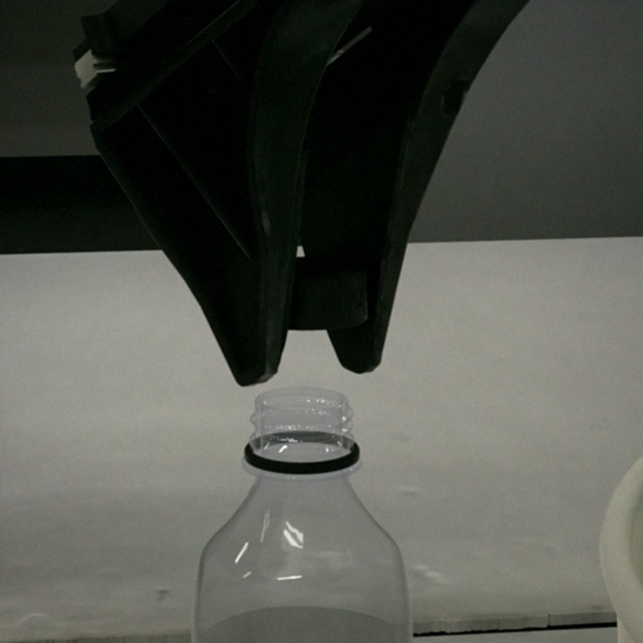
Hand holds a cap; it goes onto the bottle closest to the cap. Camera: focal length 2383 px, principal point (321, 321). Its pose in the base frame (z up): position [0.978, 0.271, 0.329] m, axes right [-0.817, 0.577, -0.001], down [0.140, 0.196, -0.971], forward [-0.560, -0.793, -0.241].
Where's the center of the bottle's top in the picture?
(301, 399)

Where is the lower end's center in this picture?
(309, 318)

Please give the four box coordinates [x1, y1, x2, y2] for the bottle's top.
[255, 386, 347, 412]

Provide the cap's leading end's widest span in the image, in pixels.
115 px

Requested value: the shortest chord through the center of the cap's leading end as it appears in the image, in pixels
24 px

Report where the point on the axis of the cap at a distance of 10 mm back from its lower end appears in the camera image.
(309, 281)

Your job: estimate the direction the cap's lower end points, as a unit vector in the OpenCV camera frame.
[0.01, 0.98, 0.21]

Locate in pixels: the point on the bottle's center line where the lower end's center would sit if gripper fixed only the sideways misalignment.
(301, 315)

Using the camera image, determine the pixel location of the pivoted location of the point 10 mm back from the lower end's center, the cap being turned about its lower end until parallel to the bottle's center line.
(309, 281)

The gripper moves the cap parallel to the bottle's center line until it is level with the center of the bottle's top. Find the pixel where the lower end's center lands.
(310, 402)

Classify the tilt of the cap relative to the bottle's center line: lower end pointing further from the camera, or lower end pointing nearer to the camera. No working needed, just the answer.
nearer

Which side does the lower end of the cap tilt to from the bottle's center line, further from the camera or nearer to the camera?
nearer

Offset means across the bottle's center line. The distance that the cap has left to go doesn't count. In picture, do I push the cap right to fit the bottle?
No

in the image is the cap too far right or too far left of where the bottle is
too far right

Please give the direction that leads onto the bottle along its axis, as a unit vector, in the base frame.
[0.00, 0.00, -1.00]

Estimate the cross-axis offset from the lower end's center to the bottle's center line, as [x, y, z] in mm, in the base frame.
[0.1, -3.9, 0.0]

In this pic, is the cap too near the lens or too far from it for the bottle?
Too near

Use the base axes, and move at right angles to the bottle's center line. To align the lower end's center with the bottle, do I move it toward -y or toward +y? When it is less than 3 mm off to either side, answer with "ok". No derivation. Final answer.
-y
